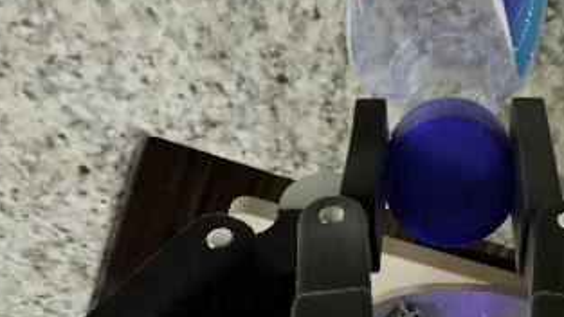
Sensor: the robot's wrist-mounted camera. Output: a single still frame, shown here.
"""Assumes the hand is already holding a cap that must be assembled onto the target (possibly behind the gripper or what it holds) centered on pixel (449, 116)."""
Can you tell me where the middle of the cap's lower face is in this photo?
(449, 158)
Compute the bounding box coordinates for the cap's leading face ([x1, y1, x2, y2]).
[386, 96, 513, 217]
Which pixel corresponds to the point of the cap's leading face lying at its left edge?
(386, 160)
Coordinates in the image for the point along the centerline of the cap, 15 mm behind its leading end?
(450, 177)
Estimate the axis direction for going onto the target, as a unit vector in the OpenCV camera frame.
[0.03, -0.60, 0.80]
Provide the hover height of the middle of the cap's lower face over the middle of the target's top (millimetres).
17.4
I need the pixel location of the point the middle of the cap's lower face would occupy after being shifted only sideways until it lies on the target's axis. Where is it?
(451, 157)
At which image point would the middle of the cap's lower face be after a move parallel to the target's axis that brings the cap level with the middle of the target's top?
(448, 116)
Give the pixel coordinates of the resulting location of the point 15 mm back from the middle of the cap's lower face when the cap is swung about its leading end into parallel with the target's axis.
(451, 199)
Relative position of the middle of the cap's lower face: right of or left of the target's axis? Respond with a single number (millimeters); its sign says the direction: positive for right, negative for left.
-0.3
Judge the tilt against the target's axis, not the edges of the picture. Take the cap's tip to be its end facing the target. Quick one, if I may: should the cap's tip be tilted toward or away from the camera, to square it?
Toward
